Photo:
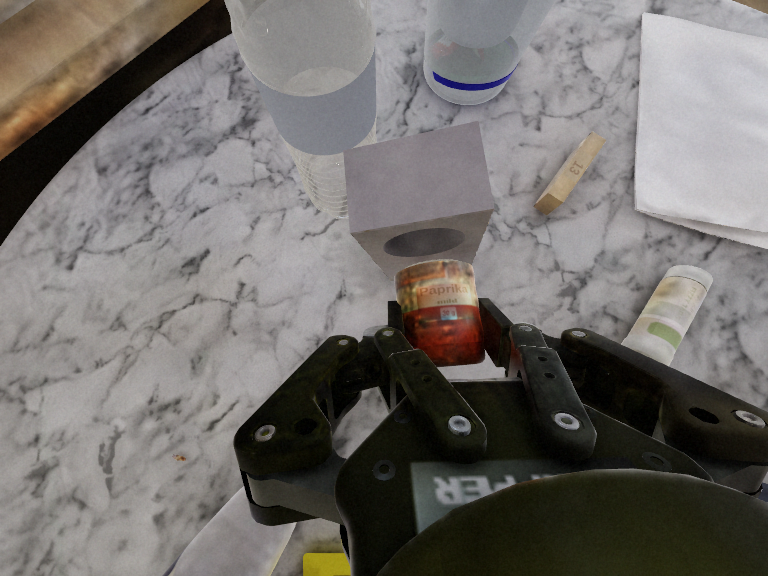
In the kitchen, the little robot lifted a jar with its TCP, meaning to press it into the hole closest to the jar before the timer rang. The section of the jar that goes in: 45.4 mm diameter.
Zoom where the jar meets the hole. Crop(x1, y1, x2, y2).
crop(310, 200, 550, 440)
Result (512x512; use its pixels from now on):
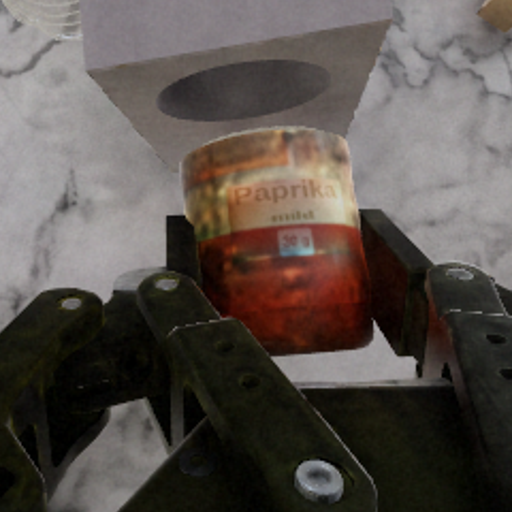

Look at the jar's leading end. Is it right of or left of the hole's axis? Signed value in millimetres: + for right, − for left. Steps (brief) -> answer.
Leading end at (261, 148), hole at (242, 94)
Gap along the axis ≈ 13.4 mm
Pushed straight in, it lands at (254, 101)
Its miss has a component of 11.2 px right
Scale that way ≈ 3.74 px/mm
Offset = 11.2 / 3.74 = 3.0 mm
Final answer: 3.0

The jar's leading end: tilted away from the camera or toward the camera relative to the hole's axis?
Away

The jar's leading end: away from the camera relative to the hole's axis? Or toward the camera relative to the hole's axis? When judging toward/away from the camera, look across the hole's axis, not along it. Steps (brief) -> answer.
Leading end at (261, 148), hole at (242, 94)
Gap along the axis ≈ 13.4 mm
Pushed straight in, it lands at (254, 101)
Its miss has a component of 8.5 px away from the camera
Scale that way ≈ 1.15 px/mm
Offset = 8.5 / 1.15 = 7.4 mm
Final answer: Away

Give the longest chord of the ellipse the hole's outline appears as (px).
177 px

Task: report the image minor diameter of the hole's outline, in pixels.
56 px

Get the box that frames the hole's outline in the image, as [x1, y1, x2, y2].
[156, 60, 331, 121]

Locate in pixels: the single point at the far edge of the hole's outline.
(246, 118)

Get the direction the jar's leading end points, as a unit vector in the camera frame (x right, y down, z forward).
[-0.08, -0.96, 0.26]
